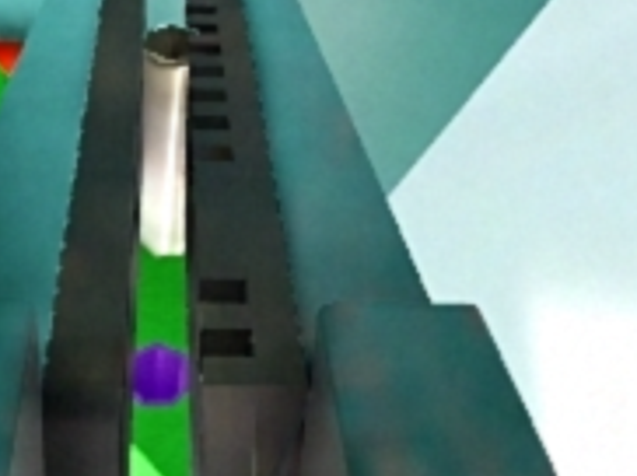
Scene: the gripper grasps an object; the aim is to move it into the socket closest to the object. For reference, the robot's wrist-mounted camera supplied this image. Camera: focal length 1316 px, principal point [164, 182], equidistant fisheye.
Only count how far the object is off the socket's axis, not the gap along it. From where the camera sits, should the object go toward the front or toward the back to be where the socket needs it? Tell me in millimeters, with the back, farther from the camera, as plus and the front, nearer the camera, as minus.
-4.7 mm
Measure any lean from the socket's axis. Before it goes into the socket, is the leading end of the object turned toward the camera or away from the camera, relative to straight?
toward
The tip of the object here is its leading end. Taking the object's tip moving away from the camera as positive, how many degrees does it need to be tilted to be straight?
3°
